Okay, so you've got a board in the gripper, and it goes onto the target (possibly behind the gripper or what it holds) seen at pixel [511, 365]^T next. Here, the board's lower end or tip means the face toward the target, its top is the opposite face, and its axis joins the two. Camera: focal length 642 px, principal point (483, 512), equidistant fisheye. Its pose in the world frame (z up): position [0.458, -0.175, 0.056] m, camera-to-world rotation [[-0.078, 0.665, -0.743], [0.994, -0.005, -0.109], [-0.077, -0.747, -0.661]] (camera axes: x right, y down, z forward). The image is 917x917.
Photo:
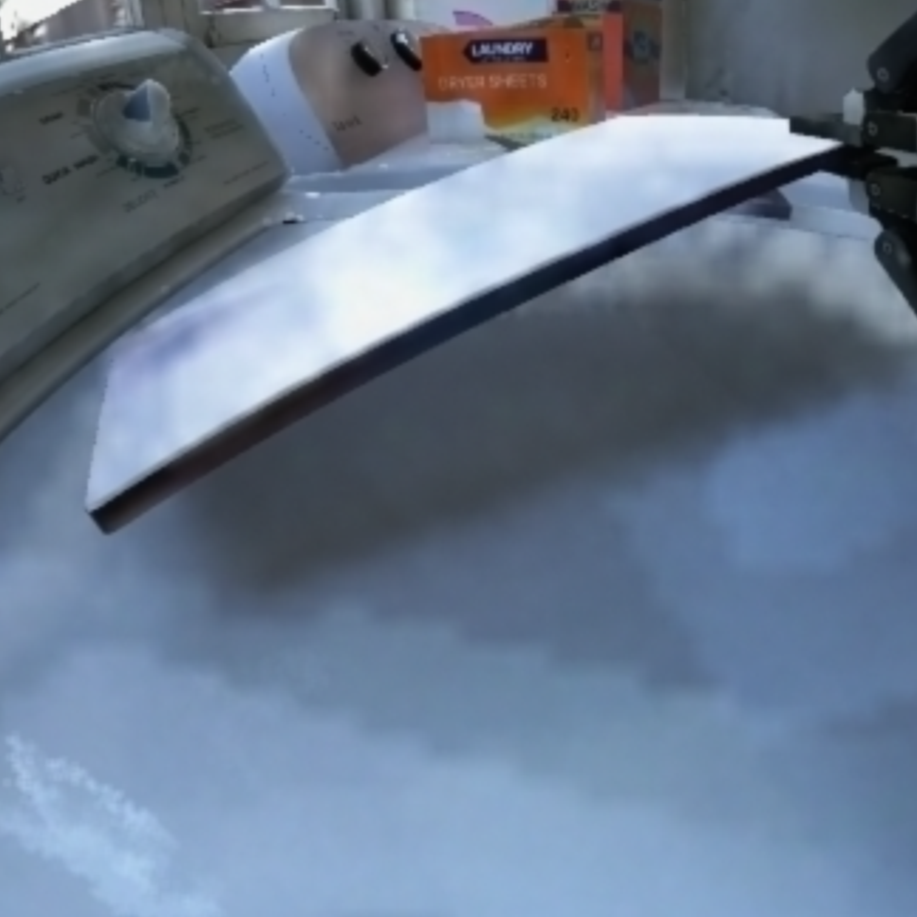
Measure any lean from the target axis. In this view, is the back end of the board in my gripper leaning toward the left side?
Yes
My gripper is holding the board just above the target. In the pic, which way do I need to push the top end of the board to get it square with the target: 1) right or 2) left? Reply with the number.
1
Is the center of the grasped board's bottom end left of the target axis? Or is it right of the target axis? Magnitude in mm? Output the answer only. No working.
left, 8 mm
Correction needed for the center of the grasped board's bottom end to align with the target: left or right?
right
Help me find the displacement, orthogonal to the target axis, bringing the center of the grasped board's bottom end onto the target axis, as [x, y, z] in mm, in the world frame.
[34.3, 11.5, 0.0]
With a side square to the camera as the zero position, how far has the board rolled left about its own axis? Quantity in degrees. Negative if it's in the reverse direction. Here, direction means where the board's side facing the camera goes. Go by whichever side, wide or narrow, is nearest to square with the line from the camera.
-24
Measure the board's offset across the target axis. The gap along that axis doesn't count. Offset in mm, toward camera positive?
-35 mm
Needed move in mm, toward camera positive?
35 mm
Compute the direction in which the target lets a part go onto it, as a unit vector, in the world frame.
[0.00, 0.00, -1.00]
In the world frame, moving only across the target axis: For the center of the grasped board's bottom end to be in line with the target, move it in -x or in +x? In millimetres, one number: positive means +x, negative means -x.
34
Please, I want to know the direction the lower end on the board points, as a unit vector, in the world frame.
[0.00, 0.22, -0.97]
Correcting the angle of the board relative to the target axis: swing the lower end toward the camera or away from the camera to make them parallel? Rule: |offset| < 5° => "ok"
ok
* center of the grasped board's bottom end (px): (475, 225)
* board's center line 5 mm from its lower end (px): (471, 212)
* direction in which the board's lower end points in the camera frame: [0.30, 0.73, 0.62]
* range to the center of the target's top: 20.9 cm
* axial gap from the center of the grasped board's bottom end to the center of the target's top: 38 mm
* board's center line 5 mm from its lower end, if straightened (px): (474, 212)
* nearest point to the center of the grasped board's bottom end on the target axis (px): (504, 255)
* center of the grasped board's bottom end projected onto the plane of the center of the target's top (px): (484, 322)
